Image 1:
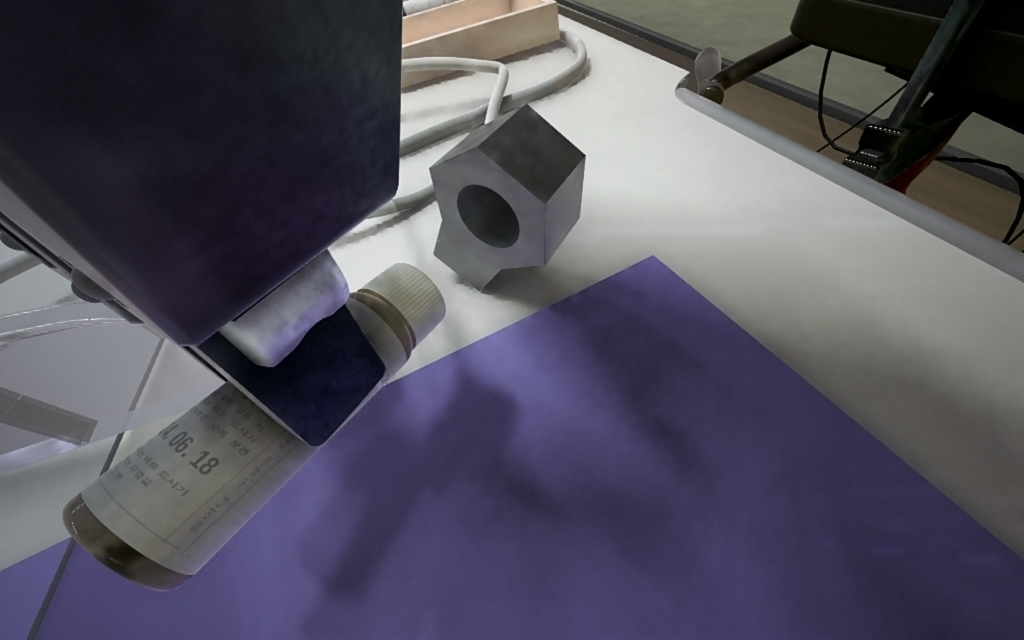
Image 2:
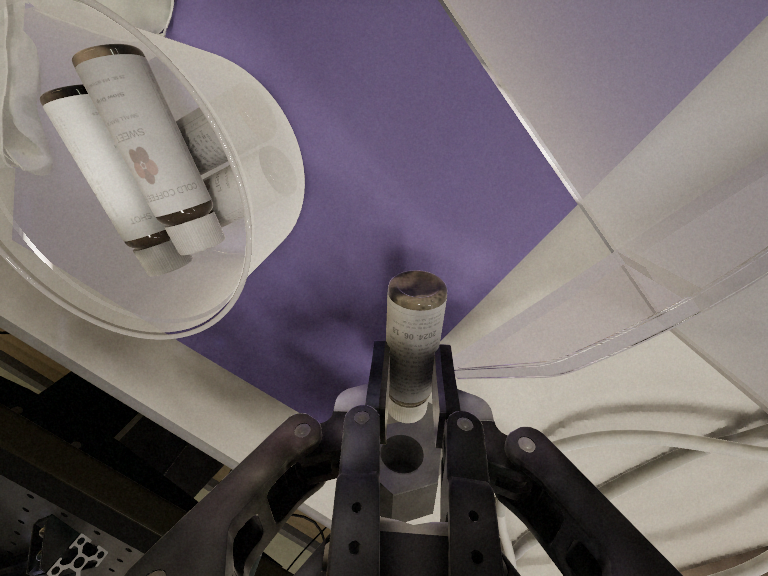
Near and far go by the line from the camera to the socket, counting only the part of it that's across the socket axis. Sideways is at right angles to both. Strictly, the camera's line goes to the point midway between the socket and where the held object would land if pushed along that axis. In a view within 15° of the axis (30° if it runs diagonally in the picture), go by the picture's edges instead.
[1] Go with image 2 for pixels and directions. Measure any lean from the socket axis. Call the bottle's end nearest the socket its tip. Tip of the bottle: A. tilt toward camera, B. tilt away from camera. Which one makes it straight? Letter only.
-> A
